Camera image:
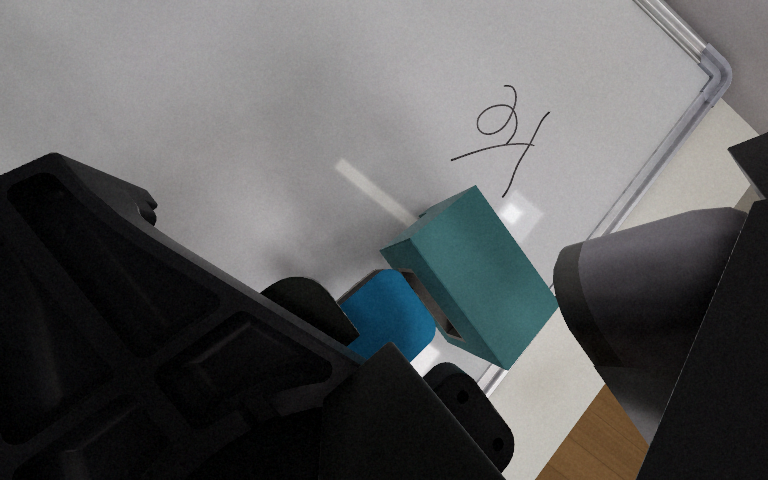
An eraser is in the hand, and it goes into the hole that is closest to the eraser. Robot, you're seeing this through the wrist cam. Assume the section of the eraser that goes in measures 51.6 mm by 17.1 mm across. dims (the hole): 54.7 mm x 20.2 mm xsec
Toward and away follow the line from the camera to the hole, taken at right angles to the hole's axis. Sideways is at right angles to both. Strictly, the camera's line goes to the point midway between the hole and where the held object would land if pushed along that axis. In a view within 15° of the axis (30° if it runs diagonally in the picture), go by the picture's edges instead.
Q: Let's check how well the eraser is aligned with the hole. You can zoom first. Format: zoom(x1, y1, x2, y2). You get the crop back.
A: zoom(280, 120, 520, 360)
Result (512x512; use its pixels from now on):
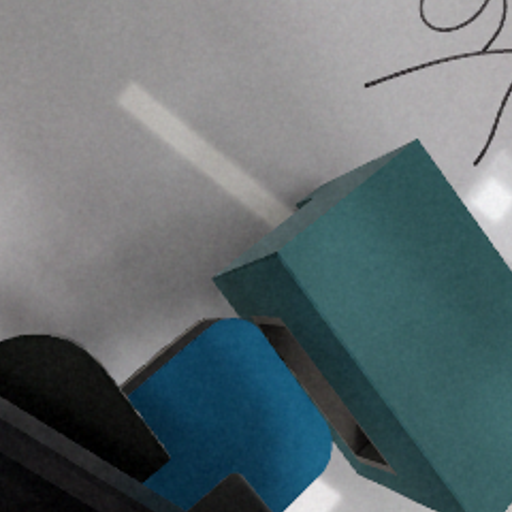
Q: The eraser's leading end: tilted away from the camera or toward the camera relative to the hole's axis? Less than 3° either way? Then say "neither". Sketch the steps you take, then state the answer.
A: If it were straight, the eraser would be seen about 75° from end-on
It's seen about 73° from end-on
Its back end leans 75 - 73 = 2° toward the camera, so its leading end points away from the camera
So: neither
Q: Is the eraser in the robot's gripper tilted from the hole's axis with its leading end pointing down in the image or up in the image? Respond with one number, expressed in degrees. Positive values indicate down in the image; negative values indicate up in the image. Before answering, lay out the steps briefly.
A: Leading end at x=282, y=373
30 mm back along its center line: x=200, y=446
If it were straight, that would be at x=201, y=447
The difference has a component of 1.6 px up in the image
At about 3.93 px/mm, that's 1.6 / 3.93 = 0.4 mm
Its back end leans asin(0.4 / 30) = 1° that way, so its leading end points down in the image
So: 1
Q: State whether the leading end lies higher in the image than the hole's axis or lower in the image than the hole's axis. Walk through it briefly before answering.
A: Leading end at x=282, y=373, hole at x=321, y=393
Gap along the axis ≈ 9.0 mm
Pushed straight in, it lands at x=305, y=352
Its miss has a component of 40.2 px up in the image
Scale that way ≈ 3.51 px/mm
Offset = 40.2 / 3.51 = 11.5 mm
So: Higher
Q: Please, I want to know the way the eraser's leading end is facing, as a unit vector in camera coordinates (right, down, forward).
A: [0.76, -0.56, 0.33]
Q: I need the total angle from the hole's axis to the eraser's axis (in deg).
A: 2°
